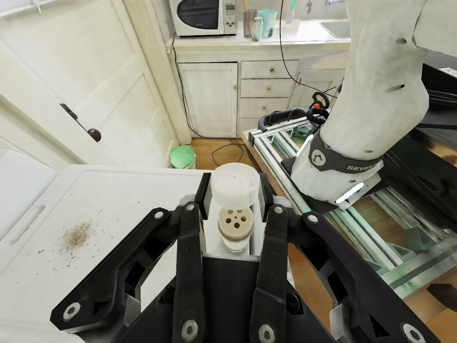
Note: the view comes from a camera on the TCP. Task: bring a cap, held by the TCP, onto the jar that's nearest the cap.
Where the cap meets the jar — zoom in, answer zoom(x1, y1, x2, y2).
zoom(190, 150, 300, 260)
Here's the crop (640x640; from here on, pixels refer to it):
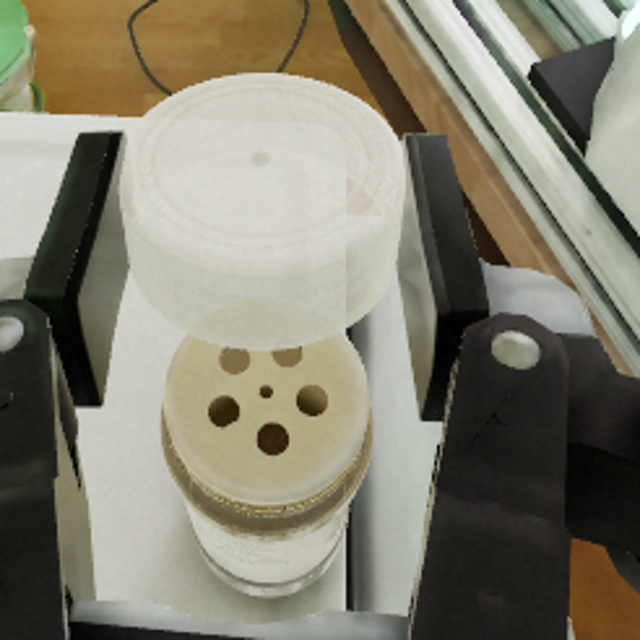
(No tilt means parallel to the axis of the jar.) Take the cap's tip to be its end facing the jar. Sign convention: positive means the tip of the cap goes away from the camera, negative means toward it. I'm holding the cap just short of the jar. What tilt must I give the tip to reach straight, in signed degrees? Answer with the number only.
14
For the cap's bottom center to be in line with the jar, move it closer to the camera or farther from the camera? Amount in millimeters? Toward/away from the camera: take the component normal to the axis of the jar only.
Closer, 12 mm
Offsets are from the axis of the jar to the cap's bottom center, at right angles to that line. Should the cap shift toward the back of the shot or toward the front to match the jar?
Toward the front
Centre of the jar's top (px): (266, 391)
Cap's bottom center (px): (261, 238)
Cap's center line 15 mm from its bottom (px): (260, 171)
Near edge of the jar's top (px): (267, 501)
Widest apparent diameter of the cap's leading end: 269 px
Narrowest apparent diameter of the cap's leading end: 200 px
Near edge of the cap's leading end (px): (263, 351)
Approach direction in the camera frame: [0.04, 0.59, 0.81]
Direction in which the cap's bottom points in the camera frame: [0.04, 0.76, 0.64]
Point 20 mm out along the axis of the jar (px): (265, 351)
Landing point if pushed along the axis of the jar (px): (263, 331)
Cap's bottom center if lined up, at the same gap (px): (265, 306)
